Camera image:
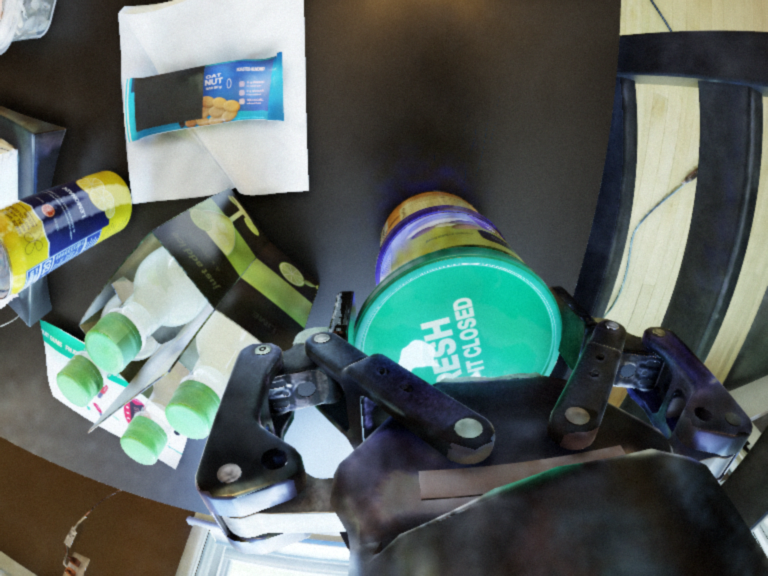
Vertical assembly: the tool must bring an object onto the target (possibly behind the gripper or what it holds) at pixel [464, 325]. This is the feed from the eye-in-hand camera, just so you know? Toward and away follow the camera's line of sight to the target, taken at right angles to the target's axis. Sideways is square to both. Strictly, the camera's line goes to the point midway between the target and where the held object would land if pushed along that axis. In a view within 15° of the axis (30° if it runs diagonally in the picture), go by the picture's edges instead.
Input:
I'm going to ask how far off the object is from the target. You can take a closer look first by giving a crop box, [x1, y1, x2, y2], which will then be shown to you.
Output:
[220, 130, 610, 520]
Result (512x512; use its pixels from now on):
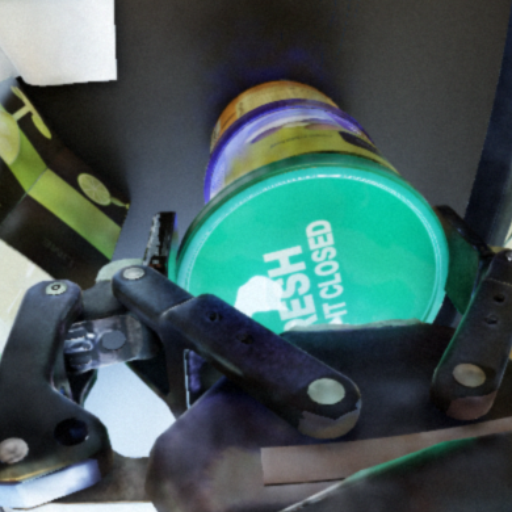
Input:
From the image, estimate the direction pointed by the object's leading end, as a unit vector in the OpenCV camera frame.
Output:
[0.00, -0.43, 0.90]
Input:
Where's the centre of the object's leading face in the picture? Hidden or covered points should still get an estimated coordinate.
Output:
(313, 285)
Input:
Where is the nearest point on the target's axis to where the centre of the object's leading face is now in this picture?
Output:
(334, 299)
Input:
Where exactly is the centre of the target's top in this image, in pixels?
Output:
(320, 256)
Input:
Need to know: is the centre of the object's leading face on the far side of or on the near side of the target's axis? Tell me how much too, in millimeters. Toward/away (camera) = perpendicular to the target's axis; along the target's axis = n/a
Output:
Near side, 8 mm
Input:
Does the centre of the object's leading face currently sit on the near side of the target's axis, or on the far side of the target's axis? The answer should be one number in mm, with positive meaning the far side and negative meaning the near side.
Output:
-8
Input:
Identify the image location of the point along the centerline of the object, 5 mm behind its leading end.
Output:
(316, 294)
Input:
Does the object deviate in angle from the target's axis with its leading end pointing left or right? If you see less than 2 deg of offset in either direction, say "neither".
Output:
neither
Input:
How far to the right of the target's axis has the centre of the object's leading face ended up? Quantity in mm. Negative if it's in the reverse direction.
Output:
-5
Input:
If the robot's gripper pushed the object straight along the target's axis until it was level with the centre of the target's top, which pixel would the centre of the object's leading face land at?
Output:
(301, 243)
